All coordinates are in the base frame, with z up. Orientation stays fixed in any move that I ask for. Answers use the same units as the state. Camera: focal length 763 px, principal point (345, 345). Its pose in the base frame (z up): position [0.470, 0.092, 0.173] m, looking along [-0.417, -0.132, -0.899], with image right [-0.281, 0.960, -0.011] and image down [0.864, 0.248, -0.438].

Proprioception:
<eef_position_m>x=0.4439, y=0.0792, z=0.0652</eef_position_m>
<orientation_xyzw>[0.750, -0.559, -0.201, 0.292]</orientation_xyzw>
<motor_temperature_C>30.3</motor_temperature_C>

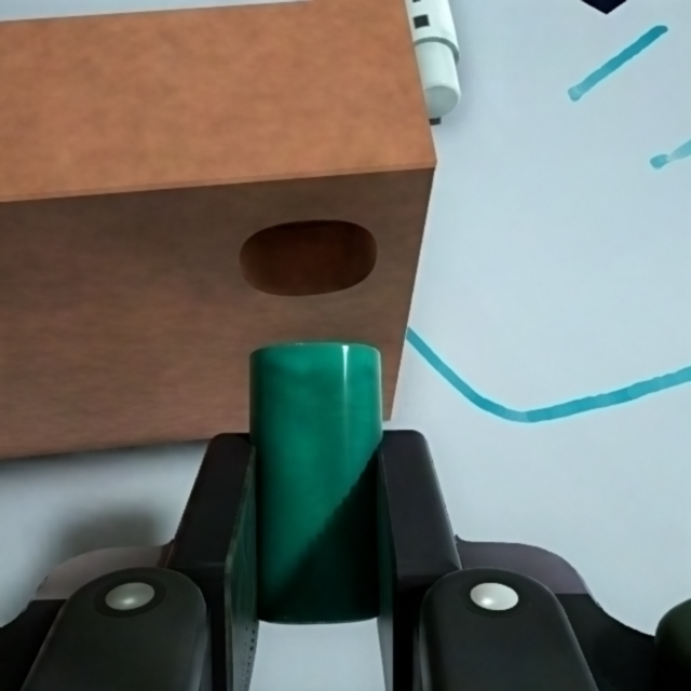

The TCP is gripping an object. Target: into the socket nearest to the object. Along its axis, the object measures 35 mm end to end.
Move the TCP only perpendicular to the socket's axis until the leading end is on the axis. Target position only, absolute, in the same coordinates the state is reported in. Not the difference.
x=0.4437, y=0.0796, z=0.0723
